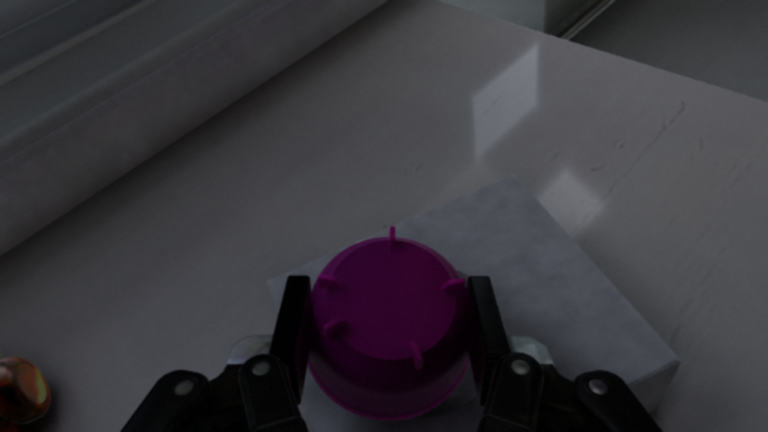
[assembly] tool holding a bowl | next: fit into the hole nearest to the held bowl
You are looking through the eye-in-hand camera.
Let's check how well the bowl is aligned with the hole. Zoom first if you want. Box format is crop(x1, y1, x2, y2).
crop(220, 82, 570, 432)
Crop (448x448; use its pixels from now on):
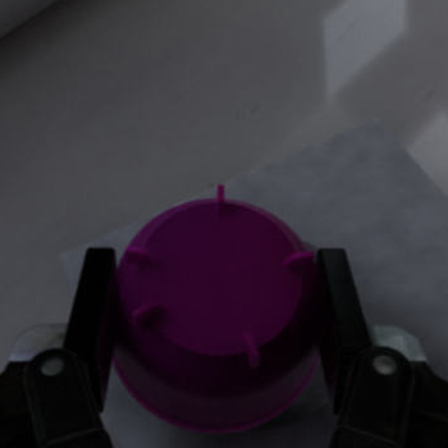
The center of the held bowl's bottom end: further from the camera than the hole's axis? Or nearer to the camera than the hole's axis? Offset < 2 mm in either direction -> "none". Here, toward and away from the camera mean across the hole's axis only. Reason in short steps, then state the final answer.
Bottom at (214, 321), hole at (255, 322)
Gap along the axis ≈ 13.6 mm
Pushed straight in, it lands at (222, 344)
Its miss has a component of 12.0 px nearer to the camera
Scale that way ≈ 3.06 px/mm
Offset = 12.0 / 3.06 = 3.9 mm
Answer: Nearer
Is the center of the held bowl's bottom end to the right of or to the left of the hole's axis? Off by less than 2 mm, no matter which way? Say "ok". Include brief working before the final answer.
Bottom at (214, 321), hole at (255, 322)
Gap along the axis ≈ 13.6 mm
Pushed straight in, it lands at (222, 344)
Its miss has a component of 37.2 px to the left
Scale that way ≈ 3.42 px/mm
Offset = 37.2 / 3.42 = 10.9 mm
Answer: Left
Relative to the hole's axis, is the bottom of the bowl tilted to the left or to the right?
Left
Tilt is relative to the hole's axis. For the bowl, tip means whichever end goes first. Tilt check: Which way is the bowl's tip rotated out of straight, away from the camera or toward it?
The tip is rotated 12° away from the camera.
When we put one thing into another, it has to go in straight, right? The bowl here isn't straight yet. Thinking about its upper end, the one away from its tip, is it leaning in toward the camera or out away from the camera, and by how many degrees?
In toward the camera, 12 degrees.
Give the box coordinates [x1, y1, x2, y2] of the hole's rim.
[149, 234, 365, 429]
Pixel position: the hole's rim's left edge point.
(151, 353)
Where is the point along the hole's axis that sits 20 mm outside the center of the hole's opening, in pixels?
(245, 285)
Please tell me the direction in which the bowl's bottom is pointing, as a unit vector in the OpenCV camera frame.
[-0.03, 0.54, 0.84]
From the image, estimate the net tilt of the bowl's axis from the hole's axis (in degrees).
15 deg
